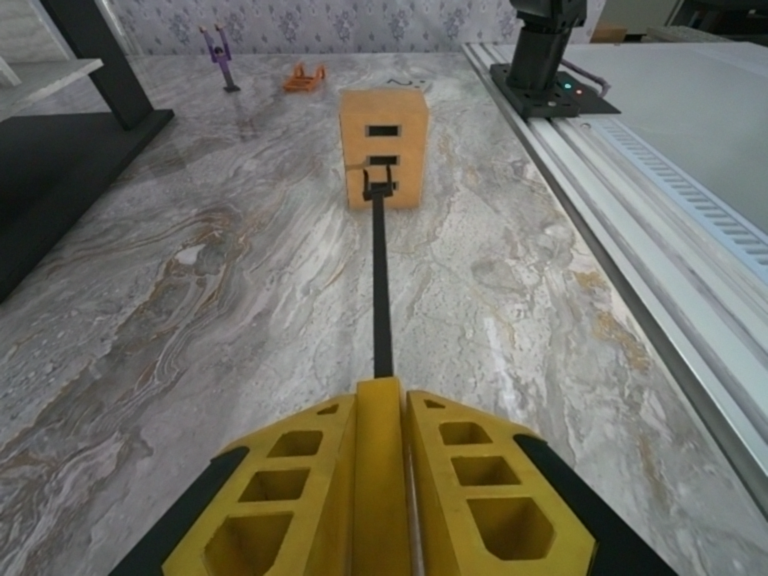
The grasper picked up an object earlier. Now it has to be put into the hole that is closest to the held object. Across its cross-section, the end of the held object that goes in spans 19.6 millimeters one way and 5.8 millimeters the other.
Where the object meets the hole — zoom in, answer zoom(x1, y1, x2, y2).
zoom(310, 130, 420, 240)
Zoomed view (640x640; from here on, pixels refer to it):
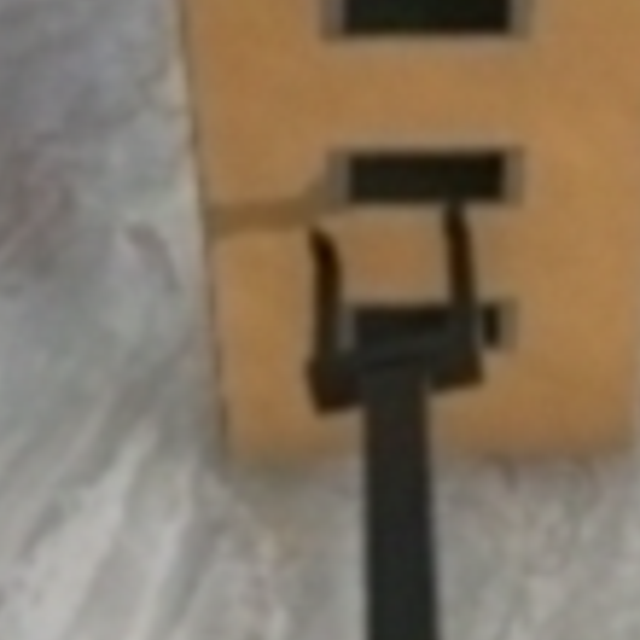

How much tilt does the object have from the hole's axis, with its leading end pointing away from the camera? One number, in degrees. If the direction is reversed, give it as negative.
2

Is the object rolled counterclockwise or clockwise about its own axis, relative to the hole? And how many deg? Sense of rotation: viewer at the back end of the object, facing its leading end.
11° counterclockwise

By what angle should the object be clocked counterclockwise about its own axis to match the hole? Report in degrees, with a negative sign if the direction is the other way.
-11

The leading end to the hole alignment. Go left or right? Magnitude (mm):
4.7 mm right

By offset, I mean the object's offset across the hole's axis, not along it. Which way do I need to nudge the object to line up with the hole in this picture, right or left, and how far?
Right, 4.7 mm
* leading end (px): [390, 233]
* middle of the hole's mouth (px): [425, 178]
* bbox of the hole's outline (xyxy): [345, 151, 506, 204]
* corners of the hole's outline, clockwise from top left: [345, 153], [506, 151], [504, 202], [346, 204]
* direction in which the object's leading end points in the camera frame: [-0.03, -0.75, 0.67]
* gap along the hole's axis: 11.1 mm
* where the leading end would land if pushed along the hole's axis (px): [389, 189]
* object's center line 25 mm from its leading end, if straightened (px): [394, 343]
